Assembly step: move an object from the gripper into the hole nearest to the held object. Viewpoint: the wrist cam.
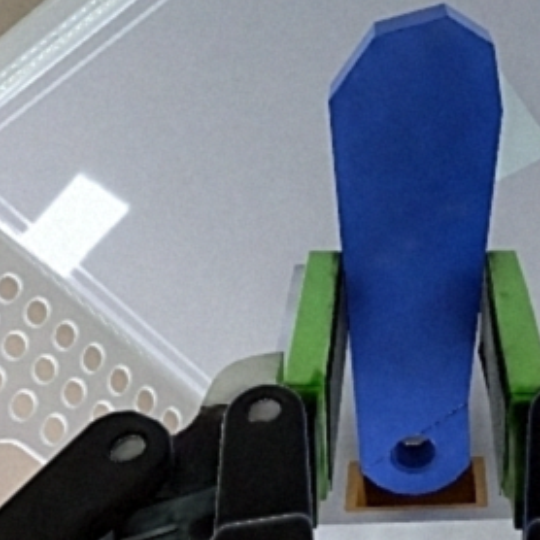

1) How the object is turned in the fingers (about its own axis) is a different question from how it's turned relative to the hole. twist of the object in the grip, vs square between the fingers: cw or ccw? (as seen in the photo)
ccw

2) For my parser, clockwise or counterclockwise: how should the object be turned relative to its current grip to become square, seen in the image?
clockwise

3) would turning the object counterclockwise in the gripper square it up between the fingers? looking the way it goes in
no

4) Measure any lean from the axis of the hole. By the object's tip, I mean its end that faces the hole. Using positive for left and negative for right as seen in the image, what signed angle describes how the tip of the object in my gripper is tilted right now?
5°

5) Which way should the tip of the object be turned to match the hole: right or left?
Right

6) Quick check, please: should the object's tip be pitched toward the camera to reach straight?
No

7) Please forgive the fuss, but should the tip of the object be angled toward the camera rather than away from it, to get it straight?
No

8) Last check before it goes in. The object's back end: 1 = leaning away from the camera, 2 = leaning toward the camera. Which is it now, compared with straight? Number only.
1

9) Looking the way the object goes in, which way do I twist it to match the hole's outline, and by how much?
Clockwise, 4°
